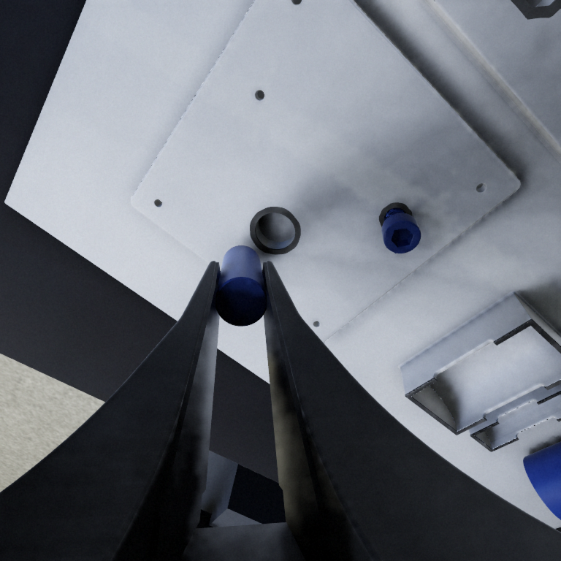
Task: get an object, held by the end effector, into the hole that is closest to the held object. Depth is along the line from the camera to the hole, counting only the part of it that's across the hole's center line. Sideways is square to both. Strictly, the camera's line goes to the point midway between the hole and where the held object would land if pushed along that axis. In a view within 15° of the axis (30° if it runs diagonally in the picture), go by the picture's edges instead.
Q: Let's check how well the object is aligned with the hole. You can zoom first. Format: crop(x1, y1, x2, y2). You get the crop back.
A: crop(80, 130, 320, 370)
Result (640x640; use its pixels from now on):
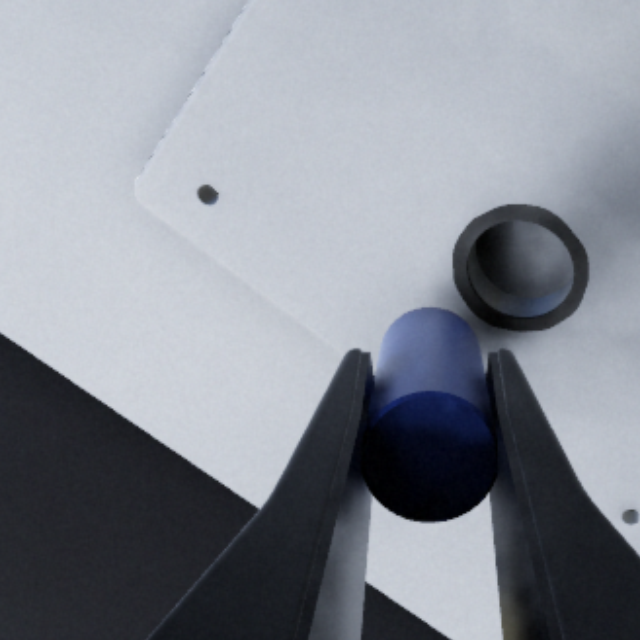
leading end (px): (430, 355)
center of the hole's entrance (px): (520, 271)
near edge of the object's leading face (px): (446, 309)
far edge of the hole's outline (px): (501, 315)
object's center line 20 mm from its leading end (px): (430, 390)
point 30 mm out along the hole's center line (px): (487, 364)
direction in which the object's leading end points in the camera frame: [-0.10, -0.28, 0.95]
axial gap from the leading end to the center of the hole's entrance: 7.6 mm
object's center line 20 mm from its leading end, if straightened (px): (400, 423)
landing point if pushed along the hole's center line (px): (440, 333)

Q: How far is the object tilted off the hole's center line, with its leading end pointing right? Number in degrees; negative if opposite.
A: -7

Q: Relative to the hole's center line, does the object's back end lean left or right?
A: right

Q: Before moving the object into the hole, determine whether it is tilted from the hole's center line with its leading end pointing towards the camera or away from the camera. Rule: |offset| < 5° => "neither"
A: away

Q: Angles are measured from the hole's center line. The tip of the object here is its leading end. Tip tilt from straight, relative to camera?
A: 19° away from the camera.

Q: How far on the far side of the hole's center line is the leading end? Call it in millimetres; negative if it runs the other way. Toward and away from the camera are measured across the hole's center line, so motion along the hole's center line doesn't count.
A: 16.1

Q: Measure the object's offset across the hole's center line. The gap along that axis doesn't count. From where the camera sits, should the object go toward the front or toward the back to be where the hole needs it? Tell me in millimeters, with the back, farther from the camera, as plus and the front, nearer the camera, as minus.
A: -16.1 mm
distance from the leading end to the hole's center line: 18.1 mm
